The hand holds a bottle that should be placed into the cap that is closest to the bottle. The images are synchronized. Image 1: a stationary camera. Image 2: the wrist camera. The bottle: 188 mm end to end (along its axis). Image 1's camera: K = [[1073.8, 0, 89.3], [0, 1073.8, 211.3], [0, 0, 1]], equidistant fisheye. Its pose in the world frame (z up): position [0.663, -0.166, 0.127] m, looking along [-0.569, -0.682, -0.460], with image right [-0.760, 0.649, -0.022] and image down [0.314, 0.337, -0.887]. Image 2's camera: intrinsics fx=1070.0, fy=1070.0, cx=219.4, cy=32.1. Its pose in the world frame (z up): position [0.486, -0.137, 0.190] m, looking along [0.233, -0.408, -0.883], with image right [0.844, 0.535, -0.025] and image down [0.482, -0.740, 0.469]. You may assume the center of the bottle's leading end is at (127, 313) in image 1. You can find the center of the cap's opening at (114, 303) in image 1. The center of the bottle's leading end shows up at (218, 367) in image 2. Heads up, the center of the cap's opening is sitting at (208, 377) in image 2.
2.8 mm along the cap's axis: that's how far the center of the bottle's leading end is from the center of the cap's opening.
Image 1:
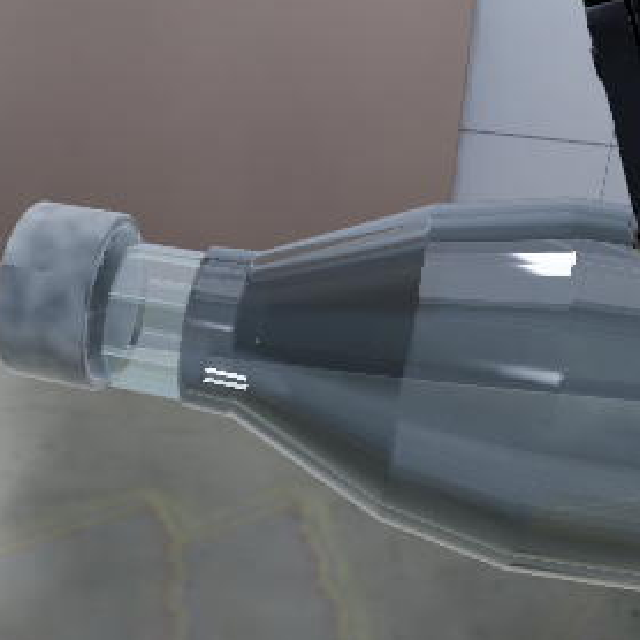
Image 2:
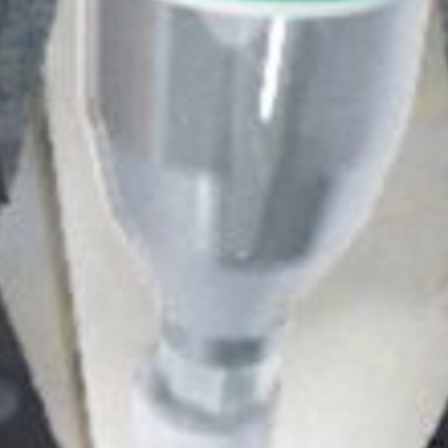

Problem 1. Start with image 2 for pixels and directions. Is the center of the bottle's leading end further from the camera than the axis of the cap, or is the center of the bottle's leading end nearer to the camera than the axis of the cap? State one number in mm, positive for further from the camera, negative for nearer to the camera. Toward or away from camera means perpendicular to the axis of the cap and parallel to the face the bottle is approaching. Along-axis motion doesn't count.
0.2
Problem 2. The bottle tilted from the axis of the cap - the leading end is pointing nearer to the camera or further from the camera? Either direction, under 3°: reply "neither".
neither
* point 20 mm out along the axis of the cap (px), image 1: (235, 325)
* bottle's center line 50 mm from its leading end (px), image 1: (442, 368)
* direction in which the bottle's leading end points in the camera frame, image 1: [-0.93, -0.14, 0.33]
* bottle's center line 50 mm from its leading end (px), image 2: (237, 158)
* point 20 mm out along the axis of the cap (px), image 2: (215, 300)
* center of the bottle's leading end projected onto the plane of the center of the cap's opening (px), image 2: (217, 377)
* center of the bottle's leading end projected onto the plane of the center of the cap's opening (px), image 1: (110, 310)
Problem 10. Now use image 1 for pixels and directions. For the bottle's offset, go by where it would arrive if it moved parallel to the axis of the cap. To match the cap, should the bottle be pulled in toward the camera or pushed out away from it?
Pushed out
